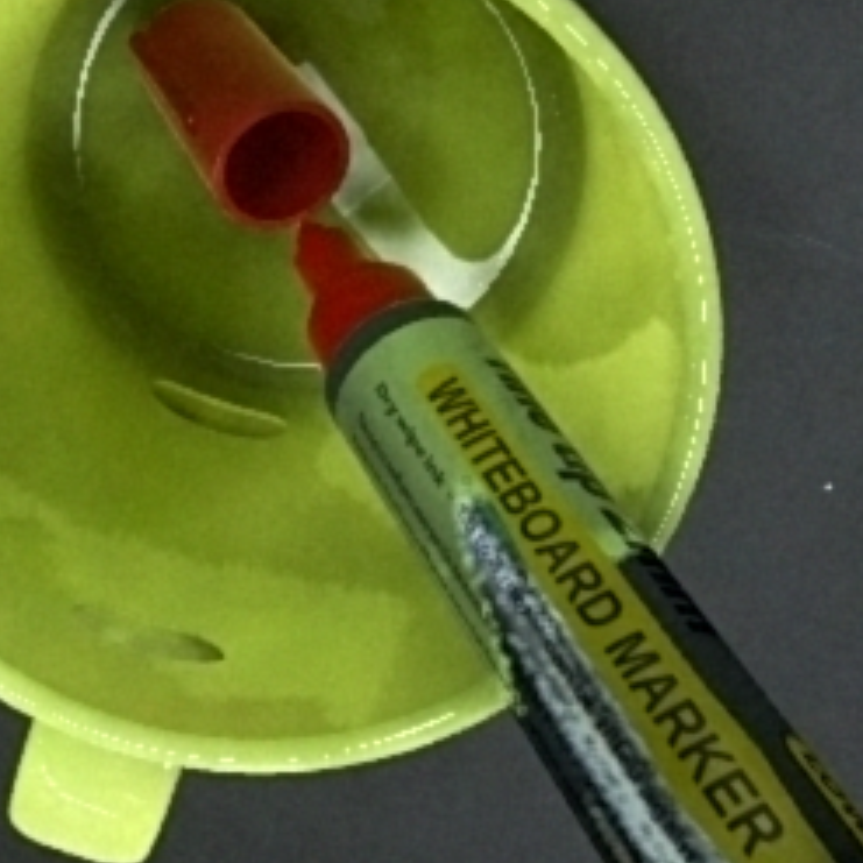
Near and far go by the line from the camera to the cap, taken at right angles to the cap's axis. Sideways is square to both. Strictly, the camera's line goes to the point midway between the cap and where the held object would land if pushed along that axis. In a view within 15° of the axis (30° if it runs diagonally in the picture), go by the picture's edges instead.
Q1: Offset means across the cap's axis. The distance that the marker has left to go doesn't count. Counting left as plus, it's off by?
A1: 2.2 mm
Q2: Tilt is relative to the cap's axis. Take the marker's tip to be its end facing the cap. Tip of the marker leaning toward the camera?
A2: Yes
